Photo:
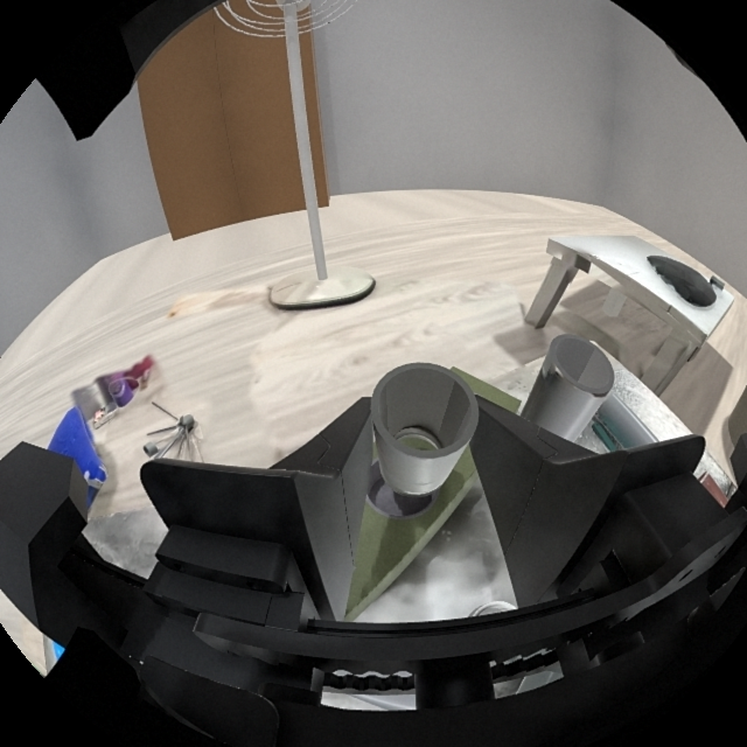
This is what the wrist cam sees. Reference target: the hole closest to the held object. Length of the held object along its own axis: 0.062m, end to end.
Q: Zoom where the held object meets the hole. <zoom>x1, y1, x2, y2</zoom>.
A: <zoom>290, 270, 590, 570</zoom>
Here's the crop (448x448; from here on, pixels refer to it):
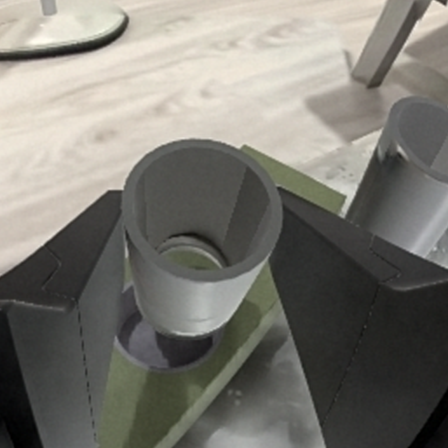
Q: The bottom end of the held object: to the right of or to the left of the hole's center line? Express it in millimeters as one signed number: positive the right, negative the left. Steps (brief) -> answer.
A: Bottom at (186, 291), hole at (165, 319)
Gap along the axis ≈ 7.7 mm
Pushed straight in, it lands at (185, 302)
Its miss has a component of 18.1 px to the right
Scale that way ≈ 2.96 px/mm
Offset = 18.1 / 2.96 = 6.1 mm
Answer: +6.1
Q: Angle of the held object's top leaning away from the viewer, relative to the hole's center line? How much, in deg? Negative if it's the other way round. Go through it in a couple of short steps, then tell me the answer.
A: If it were straight, the held object would be seen about 30° from end-on
It's seen about 17° from end-on
Its top leans 30 - 17 = 13° toward the viewer, so its bottom points away from the viewer
Answer: -13
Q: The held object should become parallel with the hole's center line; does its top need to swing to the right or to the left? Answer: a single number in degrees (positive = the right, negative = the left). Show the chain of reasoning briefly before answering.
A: Bottom at (186, 291)
50 mm back along its center line: (198, 229)
If it were straight, that would be at (193, 187)
The difference has a component of 4.9 px to the right
At about 4.2 px/mm, that's 4.9 / 4.2 = 1.2 mm
Its top leans asin(1.2 / 50) = 1° that way, so its bottom points to the left
Answer: -1
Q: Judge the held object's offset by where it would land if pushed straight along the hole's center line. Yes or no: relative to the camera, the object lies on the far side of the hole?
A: Yes
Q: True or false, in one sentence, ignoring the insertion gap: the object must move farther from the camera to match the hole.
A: False, it must not move farther from the camera.
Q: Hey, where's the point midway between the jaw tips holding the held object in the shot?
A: (185, 209)
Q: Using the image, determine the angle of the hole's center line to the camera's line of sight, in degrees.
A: 27°
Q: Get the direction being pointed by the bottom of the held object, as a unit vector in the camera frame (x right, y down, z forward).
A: [0.06, 0.55, 0.83]
